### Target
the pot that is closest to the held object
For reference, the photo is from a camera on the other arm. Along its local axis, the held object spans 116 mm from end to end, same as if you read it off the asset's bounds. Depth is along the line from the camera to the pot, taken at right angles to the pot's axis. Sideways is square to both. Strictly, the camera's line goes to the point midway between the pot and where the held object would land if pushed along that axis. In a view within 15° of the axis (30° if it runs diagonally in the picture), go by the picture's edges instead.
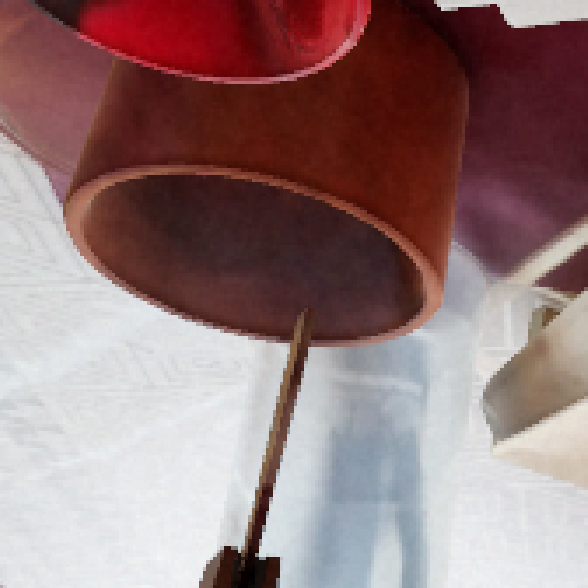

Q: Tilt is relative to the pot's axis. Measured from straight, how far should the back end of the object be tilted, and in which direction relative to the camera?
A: 3.2°, toward the camera
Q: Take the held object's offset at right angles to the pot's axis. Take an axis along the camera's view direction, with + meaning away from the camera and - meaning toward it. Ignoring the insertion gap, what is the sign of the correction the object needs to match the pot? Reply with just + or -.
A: -
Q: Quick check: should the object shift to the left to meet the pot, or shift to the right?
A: It should shift to the left.
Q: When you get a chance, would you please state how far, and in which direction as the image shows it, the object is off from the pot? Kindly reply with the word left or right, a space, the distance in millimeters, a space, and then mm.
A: right 19.6 mm
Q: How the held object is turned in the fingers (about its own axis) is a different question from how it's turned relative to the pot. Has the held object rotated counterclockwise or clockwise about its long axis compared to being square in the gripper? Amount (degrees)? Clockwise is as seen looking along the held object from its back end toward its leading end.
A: Unclear from this view: somewhere between 5.0 deg clockwise and 36.0 deg counterclockwise. A closer look or another angle would help.
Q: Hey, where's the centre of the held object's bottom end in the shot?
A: x=307, y=313
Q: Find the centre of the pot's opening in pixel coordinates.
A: x=258, y=264
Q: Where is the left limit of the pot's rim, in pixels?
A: x=81, y=223
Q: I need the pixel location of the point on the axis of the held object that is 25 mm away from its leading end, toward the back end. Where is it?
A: x=292, y=377
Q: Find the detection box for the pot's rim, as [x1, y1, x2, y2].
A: [82, 173, 426, 340]
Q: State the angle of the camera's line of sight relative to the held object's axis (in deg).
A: 68.2
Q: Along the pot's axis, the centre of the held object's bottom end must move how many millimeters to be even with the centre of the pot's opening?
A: 5.6 mm
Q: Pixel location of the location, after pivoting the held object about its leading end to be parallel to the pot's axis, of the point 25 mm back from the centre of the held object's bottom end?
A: x=294, y=376
